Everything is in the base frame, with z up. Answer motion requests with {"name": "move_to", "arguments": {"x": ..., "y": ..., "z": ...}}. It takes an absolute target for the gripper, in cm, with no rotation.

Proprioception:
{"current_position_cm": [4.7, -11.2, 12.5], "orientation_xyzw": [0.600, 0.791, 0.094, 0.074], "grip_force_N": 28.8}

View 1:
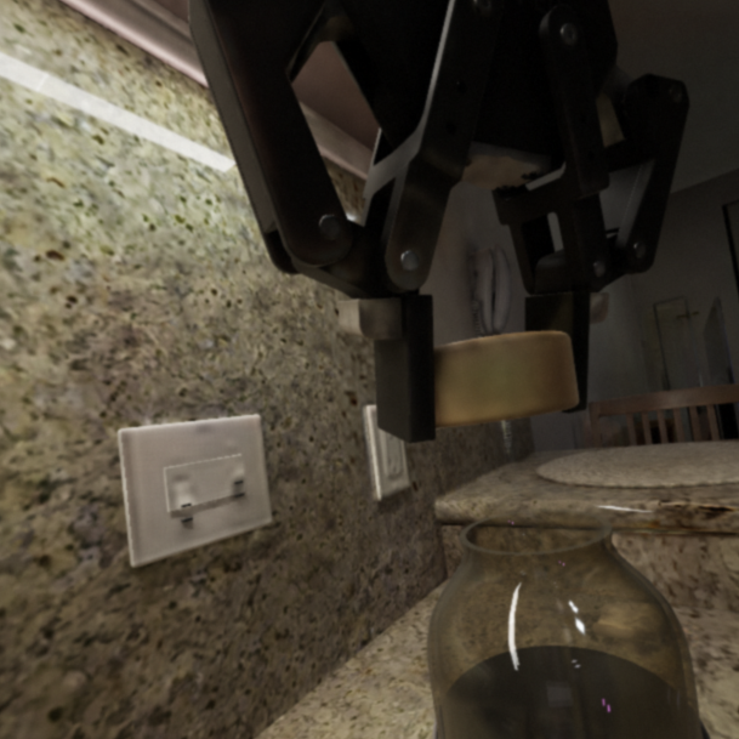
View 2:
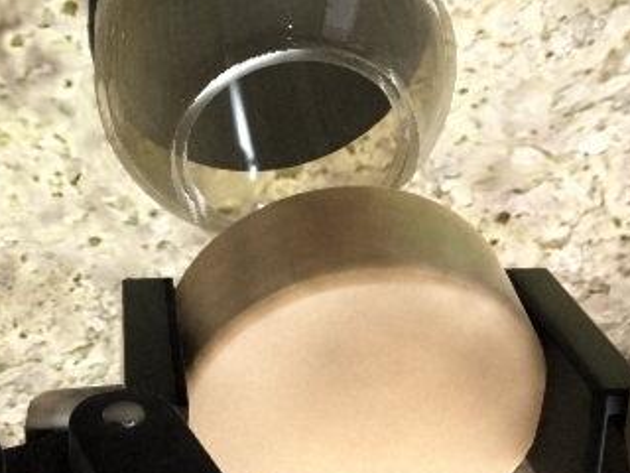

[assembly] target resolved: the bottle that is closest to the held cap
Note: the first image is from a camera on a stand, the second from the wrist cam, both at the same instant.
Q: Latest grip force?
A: 28.8 N
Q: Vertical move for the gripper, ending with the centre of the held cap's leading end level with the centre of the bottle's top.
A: {"name": "move_to", "arguments": {"x": 4.7, "y": -11.2, "z": 9.3}}
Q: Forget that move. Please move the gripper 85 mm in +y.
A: {"name": "move_to", "arguments": {"x": 4.7, "y": -2.7, "z": 12.5}}
